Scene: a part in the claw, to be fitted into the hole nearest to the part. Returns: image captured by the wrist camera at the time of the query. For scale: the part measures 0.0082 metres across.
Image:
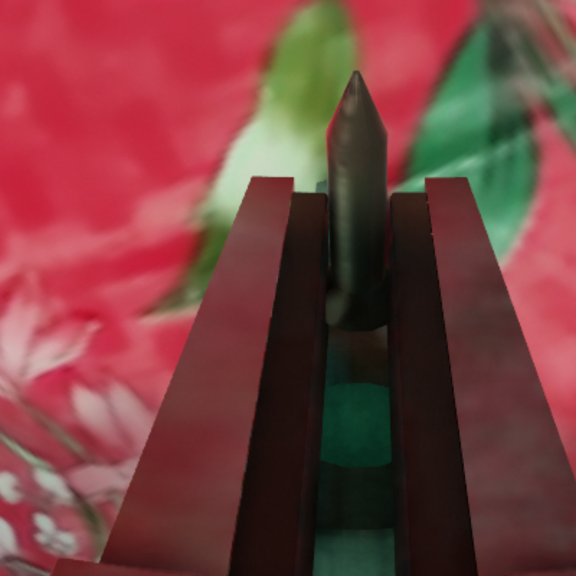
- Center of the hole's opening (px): (358, 422)
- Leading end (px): (358, 296)
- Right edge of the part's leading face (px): (405, 296)
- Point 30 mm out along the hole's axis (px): (364, 71)
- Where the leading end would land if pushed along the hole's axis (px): (357, 360)
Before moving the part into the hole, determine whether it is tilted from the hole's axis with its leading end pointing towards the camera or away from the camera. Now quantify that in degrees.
20 degrees away
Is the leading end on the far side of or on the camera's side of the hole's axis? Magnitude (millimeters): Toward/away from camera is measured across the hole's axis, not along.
9.3 mm to the far side
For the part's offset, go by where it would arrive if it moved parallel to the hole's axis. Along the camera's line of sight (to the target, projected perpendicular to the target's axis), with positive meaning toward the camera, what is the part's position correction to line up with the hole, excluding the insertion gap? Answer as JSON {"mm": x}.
{"mm": 9.3}
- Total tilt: 20 degrees
